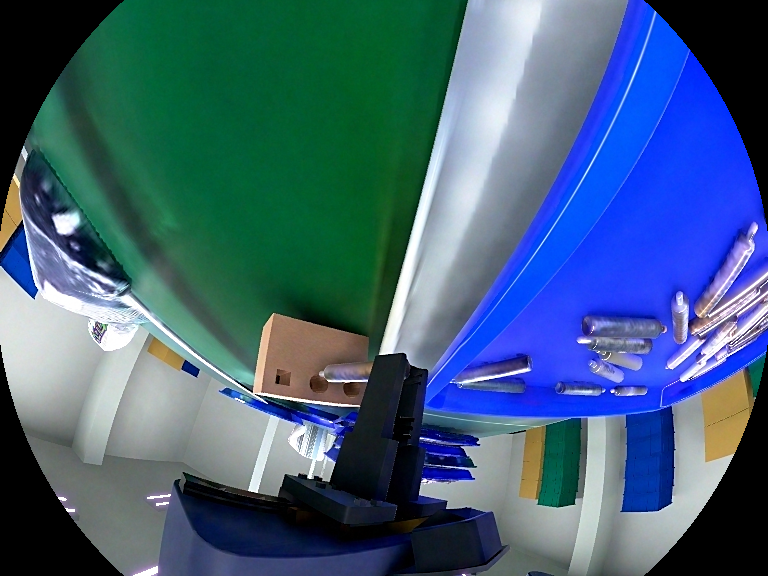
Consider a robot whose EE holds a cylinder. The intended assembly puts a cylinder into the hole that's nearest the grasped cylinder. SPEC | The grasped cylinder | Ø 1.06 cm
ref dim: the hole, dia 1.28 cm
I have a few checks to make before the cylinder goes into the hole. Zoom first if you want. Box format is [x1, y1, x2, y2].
[290, 330, 390, 430]
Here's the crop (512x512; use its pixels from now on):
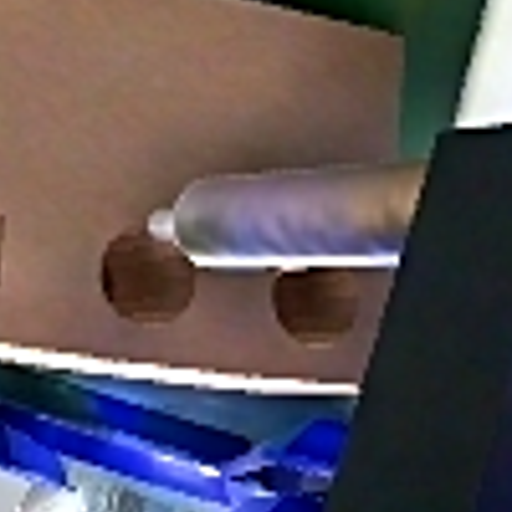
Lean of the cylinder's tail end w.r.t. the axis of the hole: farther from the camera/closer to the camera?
farther
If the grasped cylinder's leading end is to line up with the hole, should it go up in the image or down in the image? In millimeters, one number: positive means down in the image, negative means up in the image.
6.0
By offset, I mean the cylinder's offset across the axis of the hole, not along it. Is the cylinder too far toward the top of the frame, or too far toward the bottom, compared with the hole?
Too far toward the top
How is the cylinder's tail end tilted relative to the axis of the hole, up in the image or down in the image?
down
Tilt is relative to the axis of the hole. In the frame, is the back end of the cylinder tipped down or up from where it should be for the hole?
down
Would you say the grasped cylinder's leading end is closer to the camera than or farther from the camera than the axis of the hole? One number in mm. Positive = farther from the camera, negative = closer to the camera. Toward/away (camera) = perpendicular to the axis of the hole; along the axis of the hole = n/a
2.5
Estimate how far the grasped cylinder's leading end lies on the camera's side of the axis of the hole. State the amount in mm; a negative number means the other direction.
-2.5
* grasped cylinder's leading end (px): [157, 224]
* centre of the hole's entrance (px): [148, 275]
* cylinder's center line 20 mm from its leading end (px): [262, 220]
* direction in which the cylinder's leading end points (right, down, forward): [-0.77, 0.25, 0.59]
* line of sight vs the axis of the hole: 21 degrees
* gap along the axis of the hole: 0.5 mm
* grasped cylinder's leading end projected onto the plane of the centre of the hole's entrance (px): [155, 225]
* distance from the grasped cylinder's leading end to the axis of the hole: 6.5 mm
